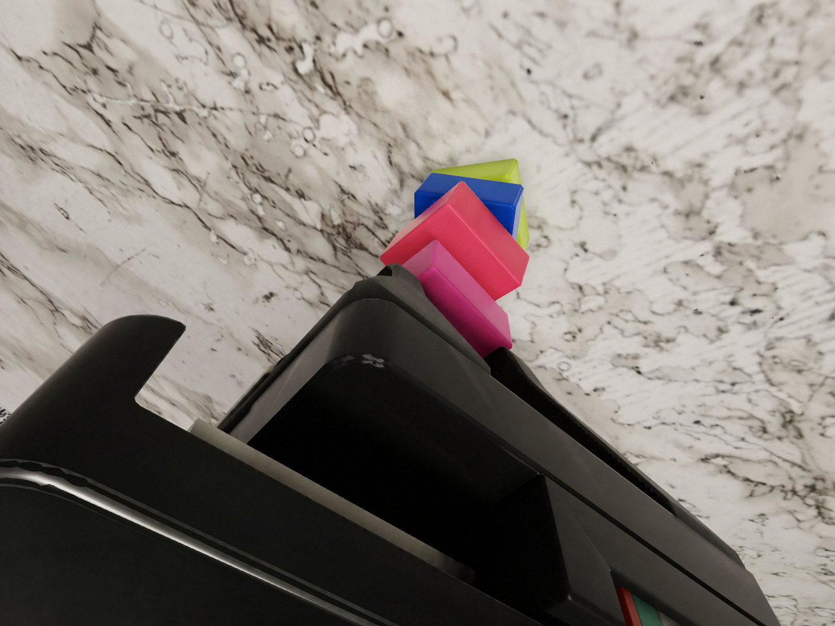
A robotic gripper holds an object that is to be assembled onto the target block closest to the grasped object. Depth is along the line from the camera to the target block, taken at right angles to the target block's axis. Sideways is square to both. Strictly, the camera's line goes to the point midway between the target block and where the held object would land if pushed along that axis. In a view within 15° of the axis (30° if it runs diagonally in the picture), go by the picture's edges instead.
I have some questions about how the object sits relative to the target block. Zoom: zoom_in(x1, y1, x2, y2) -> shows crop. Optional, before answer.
zoom_in(340, 90, 590, 340)
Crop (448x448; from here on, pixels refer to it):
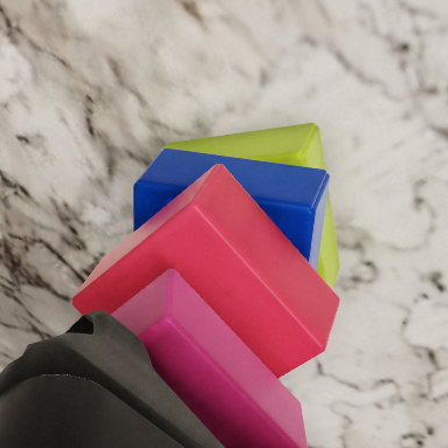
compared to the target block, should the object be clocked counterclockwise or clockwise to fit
counterclockwise
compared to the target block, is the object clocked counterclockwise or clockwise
clockwise
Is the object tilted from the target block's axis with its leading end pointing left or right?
left
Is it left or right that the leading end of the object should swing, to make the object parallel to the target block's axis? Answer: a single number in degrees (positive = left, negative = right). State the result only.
-13
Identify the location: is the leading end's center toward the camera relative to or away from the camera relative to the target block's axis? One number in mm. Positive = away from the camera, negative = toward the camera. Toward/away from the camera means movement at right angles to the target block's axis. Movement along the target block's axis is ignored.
4.9
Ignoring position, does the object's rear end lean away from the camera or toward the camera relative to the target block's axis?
toward
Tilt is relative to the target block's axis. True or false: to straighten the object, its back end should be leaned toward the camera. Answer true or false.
false
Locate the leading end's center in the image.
(161, 393)
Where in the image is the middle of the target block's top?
(192, 326)
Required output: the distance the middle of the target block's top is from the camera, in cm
14.3 cm
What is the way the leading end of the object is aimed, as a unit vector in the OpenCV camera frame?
[0.06, -0.55, 0.83]
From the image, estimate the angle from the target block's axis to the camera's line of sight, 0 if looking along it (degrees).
36 degrees
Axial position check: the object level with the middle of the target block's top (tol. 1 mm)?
no
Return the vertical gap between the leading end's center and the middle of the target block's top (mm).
12.1 mm
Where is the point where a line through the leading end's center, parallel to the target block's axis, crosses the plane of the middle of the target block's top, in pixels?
(184, 350)
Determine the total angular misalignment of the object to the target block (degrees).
16 degrees
